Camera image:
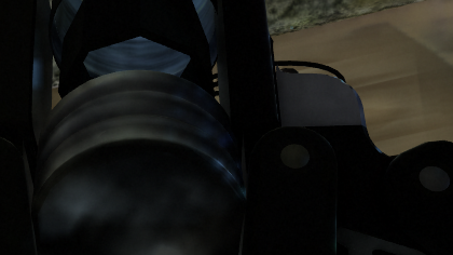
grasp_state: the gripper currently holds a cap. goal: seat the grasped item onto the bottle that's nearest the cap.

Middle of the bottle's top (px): (136, 94)
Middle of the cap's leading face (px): (137, 150)
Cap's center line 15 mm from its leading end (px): (139, 217)
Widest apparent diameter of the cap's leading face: 198 px
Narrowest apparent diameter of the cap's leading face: 158 px
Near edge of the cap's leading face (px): (136, 66)
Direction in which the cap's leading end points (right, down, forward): [-0.02, -0.55, 0.83]
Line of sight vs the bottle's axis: 36 degrees
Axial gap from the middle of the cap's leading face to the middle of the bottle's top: 10 mm
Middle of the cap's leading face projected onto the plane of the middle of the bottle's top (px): (137, 110)
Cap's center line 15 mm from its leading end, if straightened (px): (138, 221)
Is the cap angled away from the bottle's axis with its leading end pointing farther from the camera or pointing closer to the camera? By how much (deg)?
Farther, 2 degrees
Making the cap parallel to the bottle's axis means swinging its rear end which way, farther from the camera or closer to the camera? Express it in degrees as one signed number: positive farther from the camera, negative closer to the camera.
2
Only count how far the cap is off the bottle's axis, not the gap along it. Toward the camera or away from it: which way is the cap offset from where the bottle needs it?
Away
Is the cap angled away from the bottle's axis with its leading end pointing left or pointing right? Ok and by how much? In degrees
Left, 1 degree
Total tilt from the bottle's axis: 3 degrees
